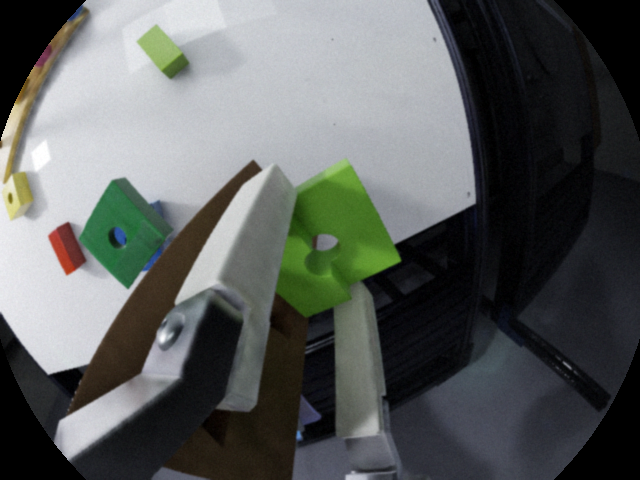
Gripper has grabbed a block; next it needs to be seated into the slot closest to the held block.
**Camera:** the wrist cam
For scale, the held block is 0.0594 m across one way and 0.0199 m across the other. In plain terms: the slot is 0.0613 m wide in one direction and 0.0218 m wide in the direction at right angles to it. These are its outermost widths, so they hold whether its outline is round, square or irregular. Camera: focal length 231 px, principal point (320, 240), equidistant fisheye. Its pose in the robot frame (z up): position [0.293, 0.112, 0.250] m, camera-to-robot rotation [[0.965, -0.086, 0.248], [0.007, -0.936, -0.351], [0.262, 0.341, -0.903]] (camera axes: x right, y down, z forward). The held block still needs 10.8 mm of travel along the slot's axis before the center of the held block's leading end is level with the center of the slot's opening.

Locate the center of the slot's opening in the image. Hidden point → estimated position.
(253, 293)

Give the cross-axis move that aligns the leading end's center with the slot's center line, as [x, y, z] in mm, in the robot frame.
[-3.8, -1.4, 8.8]

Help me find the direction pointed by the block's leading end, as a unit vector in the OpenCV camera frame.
[-0.85, 0.44, 0.28]

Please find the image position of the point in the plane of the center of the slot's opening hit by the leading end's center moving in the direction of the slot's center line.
(260, 281)

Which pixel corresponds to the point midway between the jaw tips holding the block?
(319, 247)

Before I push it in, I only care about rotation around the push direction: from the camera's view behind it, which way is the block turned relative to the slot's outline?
Counterclockwise

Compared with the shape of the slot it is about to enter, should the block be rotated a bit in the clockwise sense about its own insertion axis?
Yes

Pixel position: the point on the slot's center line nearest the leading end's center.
(267, 285)

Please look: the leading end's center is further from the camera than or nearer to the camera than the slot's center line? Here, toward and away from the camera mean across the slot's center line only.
further

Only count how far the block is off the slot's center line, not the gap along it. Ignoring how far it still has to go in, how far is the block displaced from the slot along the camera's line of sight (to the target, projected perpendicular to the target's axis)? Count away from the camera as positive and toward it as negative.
+8.9 mm

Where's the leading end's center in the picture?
(273, 274)

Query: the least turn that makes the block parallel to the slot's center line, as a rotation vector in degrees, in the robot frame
[1, -4, 4]

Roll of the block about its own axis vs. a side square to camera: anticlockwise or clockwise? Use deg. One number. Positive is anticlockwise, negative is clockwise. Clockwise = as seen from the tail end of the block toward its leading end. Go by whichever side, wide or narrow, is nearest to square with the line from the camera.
+35

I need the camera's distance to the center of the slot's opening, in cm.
12.1 cm

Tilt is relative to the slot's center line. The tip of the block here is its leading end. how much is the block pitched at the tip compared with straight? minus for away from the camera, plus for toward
+6°

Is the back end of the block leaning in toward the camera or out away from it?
away

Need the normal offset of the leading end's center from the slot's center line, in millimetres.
9.7
